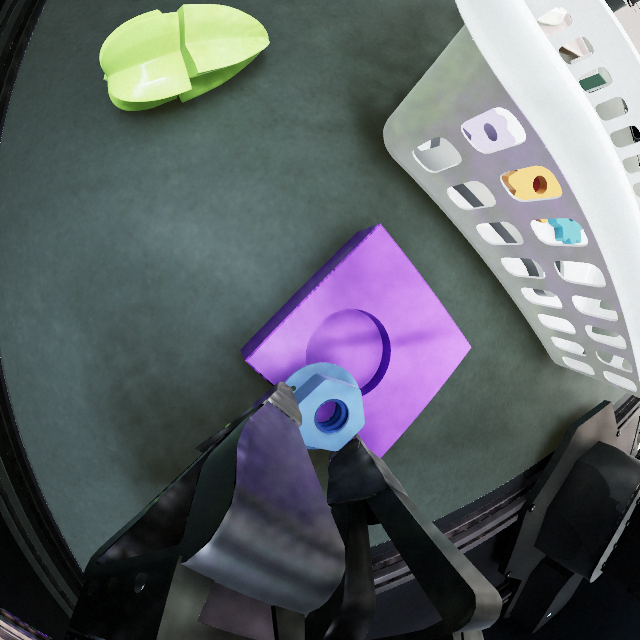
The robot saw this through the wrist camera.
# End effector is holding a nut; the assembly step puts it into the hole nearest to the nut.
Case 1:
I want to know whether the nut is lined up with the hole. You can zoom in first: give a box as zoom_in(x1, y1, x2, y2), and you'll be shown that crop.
zoom_in(160, 250, 450, 540)
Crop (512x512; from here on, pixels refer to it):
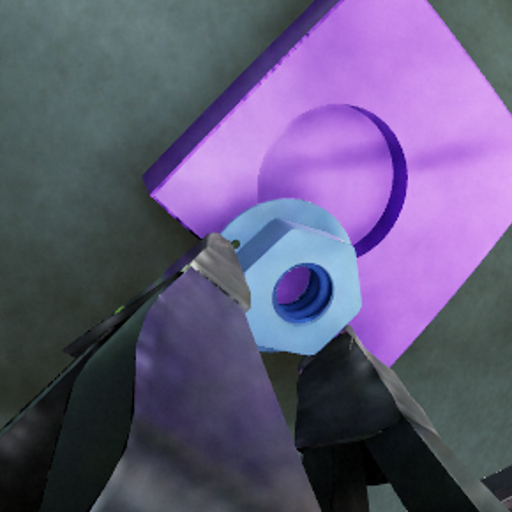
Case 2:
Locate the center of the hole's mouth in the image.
(336, 186)
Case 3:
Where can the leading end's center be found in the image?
(280, 276)
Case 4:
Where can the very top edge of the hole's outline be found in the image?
(337, 104)
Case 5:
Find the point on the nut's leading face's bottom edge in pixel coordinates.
(281, 348)
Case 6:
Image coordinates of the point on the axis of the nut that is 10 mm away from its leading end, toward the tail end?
(299, 291)
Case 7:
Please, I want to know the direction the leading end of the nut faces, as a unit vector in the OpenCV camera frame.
[-0.36, -0.05, 0.93]
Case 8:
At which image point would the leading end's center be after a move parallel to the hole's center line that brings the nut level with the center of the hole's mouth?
(263, 258)
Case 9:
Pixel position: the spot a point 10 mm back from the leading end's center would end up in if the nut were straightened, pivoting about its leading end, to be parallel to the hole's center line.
(296, 293)
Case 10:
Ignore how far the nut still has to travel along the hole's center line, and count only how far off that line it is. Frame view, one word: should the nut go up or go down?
up
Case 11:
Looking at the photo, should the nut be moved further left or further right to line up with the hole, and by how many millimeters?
Further right, 17.9 mm
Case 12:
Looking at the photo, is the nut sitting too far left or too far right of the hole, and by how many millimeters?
Too far left, 17.9 mm
